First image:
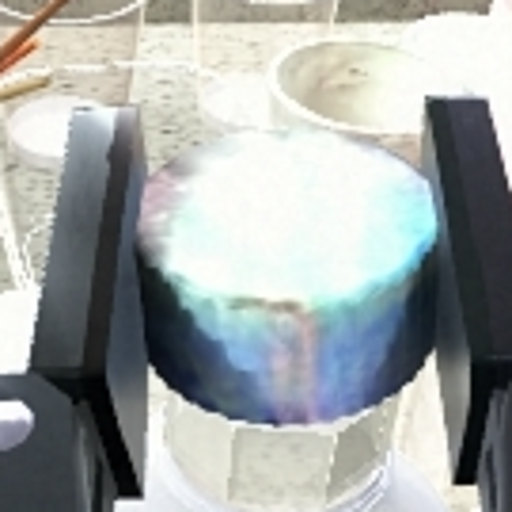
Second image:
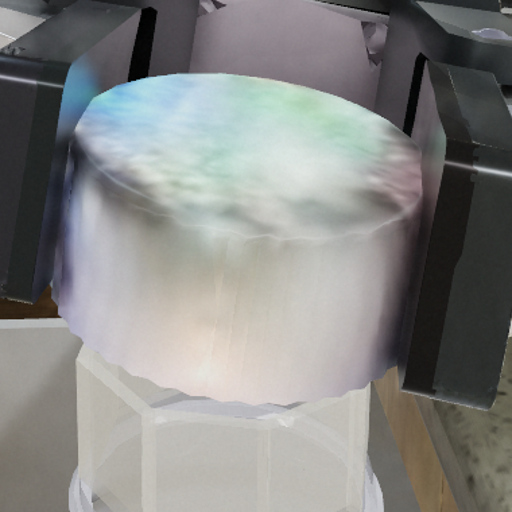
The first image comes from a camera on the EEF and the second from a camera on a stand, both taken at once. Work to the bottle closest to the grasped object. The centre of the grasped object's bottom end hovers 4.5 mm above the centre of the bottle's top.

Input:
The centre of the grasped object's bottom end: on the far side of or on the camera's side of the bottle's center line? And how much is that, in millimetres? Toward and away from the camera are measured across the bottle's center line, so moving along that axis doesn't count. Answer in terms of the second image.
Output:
0 mm
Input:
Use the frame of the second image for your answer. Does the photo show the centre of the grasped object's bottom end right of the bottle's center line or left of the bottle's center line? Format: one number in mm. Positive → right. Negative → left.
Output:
0
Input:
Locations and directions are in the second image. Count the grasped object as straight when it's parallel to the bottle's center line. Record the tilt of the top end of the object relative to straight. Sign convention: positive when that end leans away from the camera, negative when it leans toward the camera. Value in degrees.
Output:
-2°
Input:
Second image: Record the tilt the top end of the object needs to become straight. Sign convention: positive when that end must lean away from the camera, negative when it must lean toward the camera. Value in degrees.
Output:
2°
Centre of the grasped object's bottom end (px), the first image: x=288, y=321
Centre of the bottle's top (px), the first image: x=286, y=348
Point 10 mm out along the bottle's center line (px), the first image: x=295, y=281
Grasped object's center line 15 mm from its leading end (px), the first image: x=285, y=212
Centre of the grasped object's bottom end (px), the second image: x=229, y=297
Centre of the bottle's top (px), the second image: x=226, y=343
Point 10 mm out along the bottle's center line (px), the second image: x=227, y=245
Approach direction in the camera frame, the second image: [0.01, 0.96, 0.27]
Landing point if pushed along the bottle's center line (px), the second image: x=229, y=340
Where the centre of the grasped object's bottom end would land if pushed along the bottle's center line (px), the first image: x=284, y=350
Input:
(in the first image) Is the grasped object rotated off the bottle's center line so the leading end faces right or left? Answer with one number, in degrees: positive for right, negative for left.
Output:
7
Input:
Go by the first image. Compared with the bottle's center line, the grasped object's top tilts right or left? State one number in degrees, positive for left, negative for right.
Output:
7
